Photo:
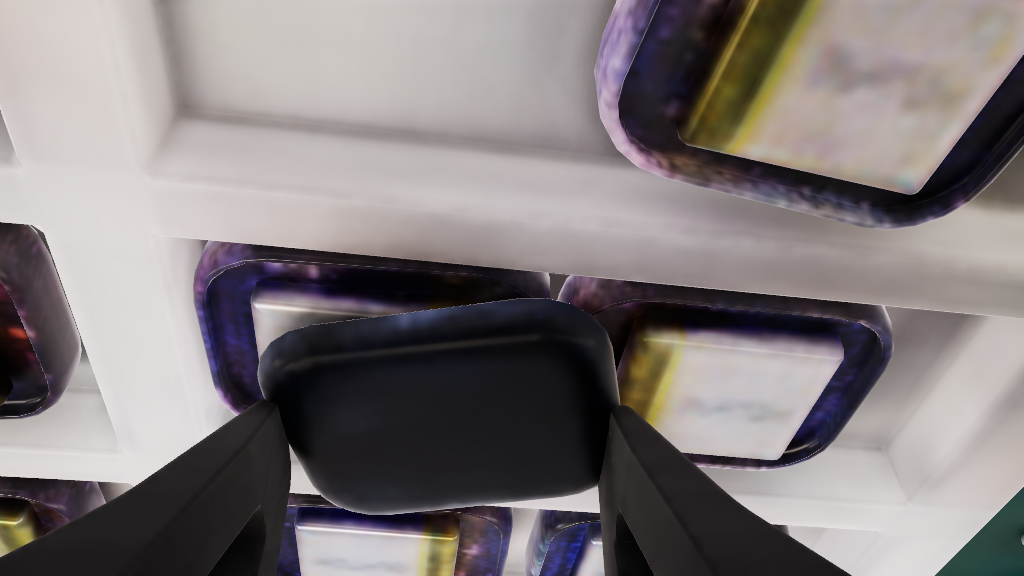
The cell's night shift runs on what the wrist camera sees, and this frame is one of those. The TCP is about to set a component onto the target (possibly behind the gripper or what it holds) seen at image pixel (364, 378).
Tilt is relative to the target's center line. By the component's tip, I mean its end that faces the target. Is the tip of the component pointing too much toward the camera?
No
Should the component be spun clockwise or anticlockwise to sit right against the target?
clockwise
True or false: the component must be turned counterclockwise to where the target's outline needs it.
False
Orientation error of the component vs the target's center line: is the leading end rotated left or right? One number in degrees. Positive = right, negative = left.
1
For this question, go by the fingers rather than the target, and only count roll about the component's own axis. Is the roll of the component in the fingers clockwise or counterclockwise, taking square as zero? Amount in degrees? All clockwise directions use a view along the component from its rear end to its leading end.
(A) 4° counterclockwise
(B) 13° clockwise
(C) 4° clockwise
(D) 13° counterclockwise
D
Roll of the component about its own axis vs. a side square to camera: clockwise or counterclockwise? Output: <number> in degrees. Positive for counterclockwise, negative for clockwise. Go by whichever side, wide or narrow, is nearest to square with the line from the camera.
15
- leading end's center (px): (449, 412)
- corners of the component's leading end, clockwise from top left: (233, 333), (604, 286), (630, 479), (329, 510)
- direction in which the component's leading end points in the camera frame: [0.00, -0.66, 0.75]
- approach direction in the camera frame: [0.00, -0.71, 0.70]
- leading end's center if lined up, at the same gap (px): (360, 405)
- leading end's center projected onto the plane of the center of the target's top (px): (450, 385)
